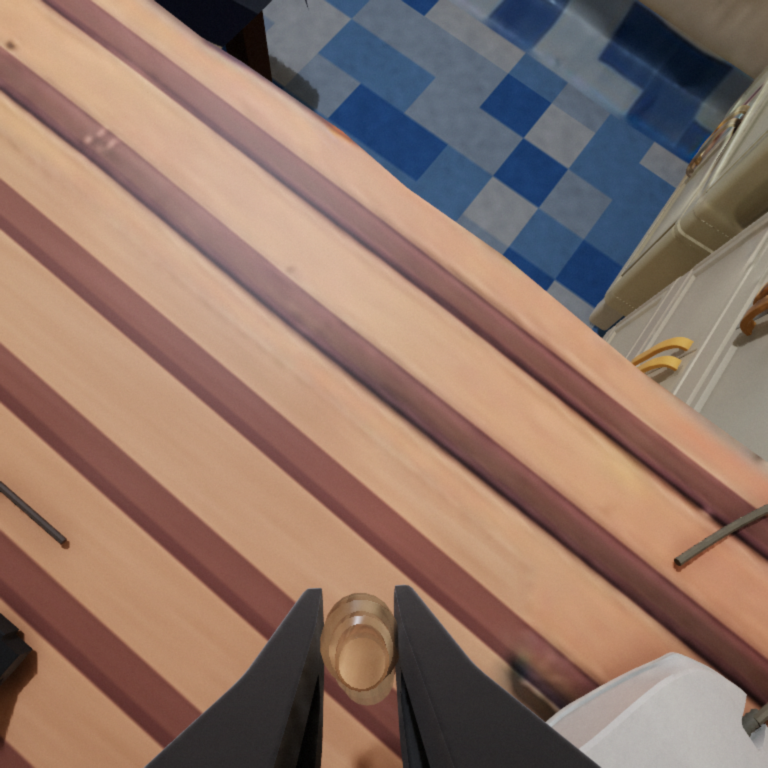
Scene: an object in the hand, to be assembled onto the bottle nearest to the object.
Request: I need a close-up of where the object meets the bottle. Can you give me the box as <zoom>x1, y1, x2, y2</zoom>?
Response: <zoom>240, 460, 530, 750</zoom>
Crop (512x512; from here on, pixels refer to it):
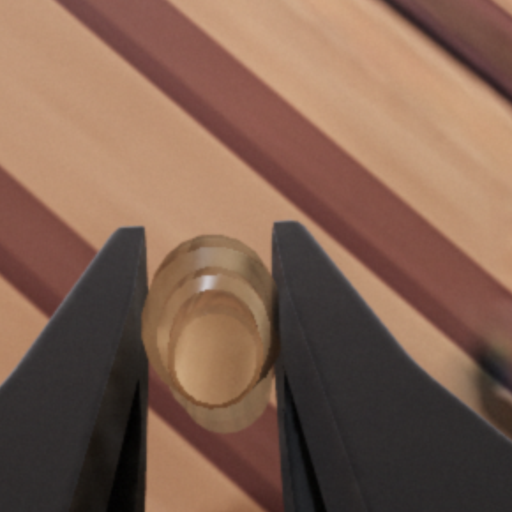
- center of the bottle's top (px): (226, 382)
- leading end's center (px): (212, 301)
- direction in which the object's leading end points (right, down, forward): [-0.05, 0.26, 0.96]
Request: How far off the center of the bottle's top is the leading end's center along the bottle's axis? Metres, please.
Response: Hard to tell from nearly end-on: about 0.000 to 0.011 m. A look from the side would settle it.
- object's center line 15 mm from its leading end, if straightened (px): (219, 331)
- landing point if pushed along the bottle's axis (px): (210, 293)
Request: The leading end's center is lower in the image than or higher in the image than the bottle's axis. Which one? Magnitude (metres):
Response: 0.009 m higher
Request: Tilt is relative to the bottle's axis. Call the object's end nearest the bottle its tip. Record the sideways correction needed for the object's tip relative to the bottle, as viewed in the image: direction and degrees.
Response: Left, 2°
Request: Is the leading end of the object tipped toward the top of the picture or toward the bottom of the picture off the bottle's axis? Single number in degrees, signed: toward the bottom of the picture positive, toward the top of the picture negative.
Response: 2
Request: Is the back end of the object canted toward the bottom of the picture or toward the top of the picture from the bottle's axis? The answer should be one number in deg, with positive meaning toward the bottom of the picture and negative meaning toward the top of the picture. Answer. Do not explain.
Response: -2
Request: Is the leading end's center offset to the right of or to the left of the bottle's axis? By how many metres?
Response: 0.002 m left
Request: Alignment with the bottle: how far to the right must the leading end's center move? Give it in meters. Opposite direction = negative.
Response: 0.002
